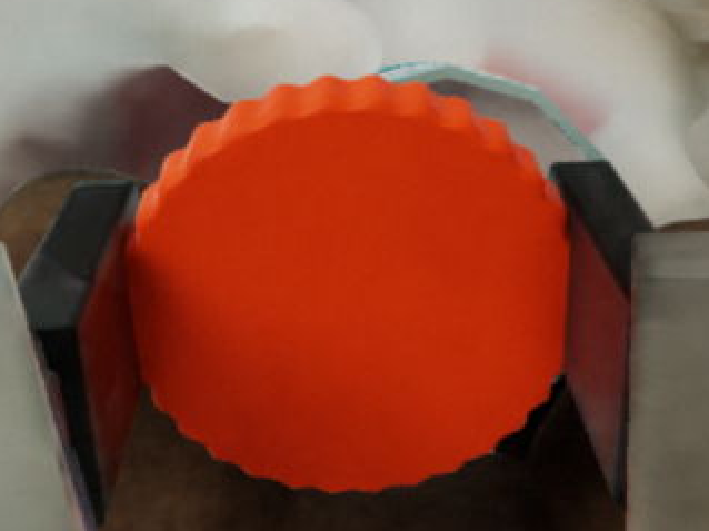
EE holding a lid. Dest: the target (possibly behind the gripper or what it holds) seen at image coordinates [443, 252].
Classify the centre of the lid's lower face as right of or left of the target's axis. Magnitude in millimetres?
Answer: left, 11.6 mm
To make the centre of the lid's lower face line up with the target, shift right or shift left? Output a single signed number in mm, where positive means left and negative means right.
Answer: -11.6
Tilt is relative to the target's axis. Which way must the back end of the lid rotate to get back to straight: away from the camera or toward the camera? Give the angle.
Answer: Toward the camera, 14.9°
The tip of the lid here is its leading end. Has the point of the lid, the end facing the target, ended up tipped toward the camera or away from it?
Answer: Toward the camera
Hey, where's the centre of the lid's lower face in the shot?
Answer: (350, 280)
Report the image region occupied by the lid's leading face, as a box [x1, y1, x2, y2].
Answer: [127, 71, 571, 455]
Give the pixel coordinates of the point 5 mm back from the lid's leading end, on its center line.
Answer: (351, 303)
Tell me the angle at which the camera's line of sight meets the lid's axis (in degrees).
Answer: 31.0°
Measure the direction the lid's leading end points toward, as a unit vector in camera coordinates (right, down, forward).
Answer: [-0.02, -0.45, 0.89]
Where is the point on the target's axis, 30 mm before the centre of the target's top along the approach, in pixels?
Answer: (473, 328)
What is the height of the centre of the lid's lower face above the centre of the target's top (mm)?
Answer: 8.7 mm
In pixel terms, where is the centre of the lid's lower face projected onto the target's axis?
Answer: (450, 271)
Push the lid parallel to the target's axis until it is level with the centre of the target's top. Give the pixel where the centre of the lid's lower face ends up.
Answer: (349, 260)
